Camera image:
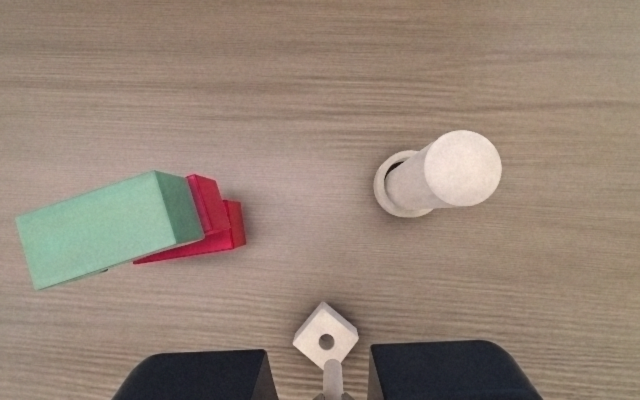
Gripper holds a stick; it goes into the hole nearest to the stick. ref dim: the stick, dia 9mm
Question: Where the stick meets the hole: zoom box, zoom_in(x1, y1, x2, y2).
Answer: zoom_in(300, 300, 400, 400)
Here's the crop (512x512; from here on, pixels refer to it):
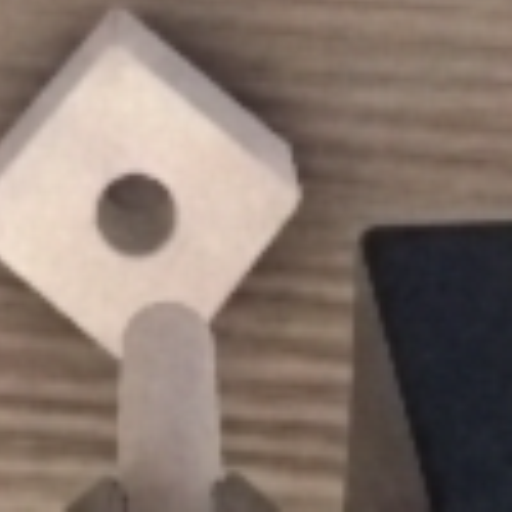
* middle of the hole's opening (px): (136, 216)
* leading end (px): (167, 342)
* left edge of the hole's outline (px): (96, 215)
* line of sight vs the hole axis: 21°
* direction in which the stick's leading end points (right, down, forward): [0.02, -0.11, 0.99]
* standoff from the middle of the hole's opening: 32.9 mm
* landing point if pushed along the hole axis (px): (164, 209)
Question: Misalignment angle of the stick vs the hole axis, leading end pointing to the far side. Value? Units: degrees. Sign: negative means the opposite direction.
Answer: -9
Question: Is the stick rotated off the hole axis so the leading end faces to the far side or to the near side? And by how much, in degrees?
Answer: near side, 9°
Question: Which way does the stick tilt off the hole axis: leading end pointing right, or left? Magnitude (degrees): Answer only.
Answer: 0°
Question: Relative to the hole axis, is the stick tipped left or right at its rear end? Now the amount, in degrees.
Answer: 0°
